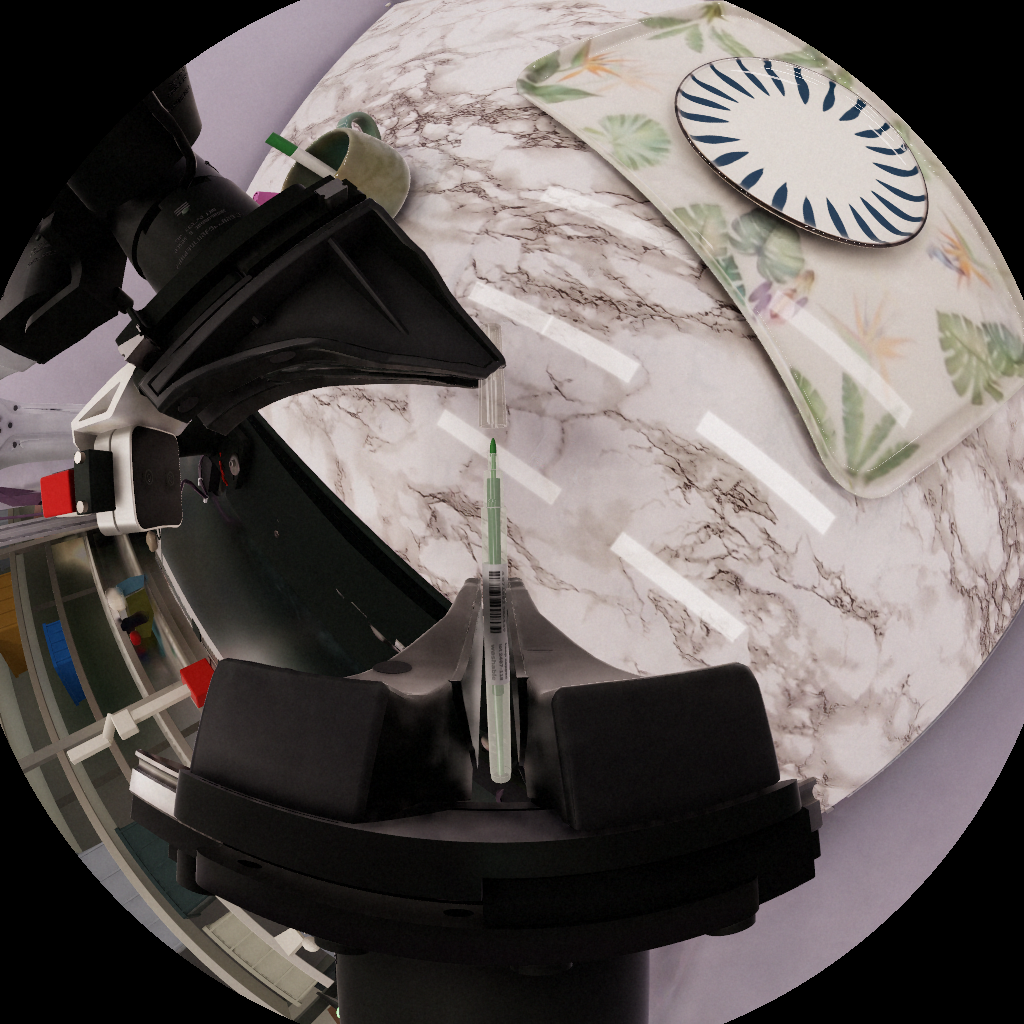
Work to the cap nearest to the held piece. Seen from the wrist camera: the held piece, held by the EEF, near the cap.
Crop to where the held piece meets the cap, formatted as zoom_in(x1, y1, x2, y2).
zoom_in(450, 420, 550, 520)
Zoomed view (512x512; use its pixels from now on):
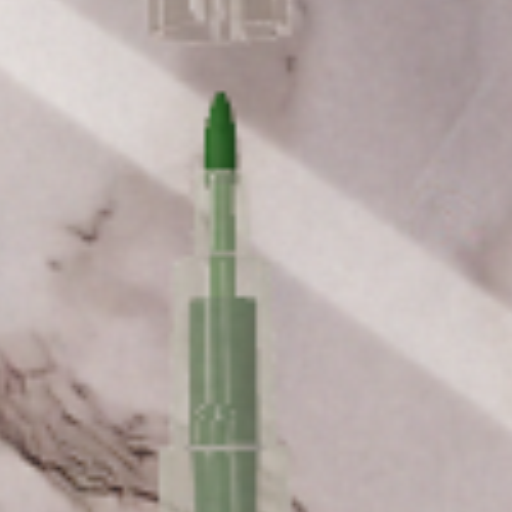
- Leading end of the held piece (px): (220, 91)
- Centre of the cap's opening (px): (219, 32)
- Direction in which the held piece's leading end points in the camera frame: [-0.02, -1.00, 0.00]
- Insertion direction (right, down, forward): [-0.04, -1.00, -0.06]
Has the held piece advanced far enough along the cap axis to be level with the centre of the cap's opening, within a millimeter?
No
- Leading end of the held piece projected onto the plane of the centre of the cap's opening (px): (218, 44)
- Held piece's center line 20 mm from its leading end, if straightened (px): (230, 354)
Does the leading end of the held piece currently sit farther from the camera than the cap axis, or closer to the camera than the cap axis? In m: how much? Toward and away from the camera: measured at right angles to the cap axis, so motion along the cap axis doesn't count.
Hard to tell from this view: probably between 0.0030 m farther and 0.0130 m farther. I'd look again from closer, or from another side.
